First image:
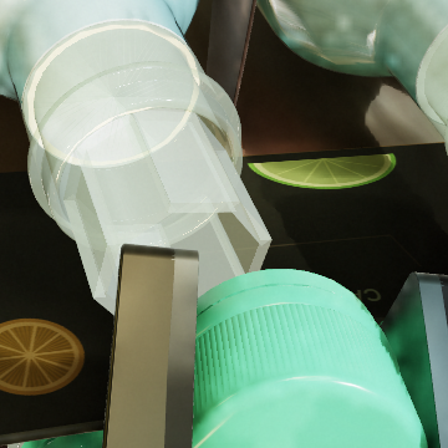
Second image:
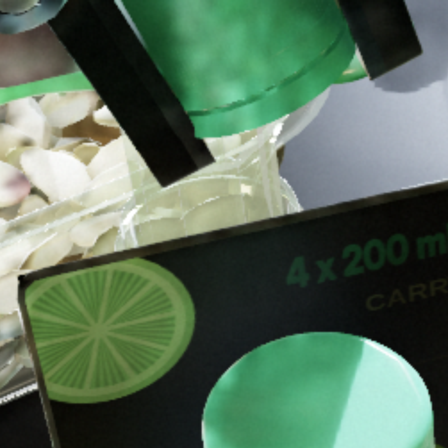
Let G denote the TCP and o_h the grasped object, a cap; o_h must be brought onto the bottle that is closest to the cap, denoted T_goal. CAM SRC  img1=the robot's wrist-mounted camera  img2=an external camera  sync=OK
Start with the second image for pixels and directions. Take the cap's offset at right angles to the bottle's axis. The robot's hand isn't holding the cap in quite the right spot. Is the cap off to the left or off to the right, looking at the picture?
It's off to the right.
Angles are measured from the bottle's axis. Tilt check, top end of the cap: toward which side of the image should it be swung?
Right
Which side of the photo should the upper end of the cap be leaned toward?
The right.
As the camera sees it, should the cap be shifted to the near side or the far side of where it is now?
the far side
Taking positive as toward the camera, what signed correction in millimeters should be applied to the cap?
-5 mm
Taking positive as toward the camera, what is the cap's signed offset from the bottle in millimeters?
+5 mm
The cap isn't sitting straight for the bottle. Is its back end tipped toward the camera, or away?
Away
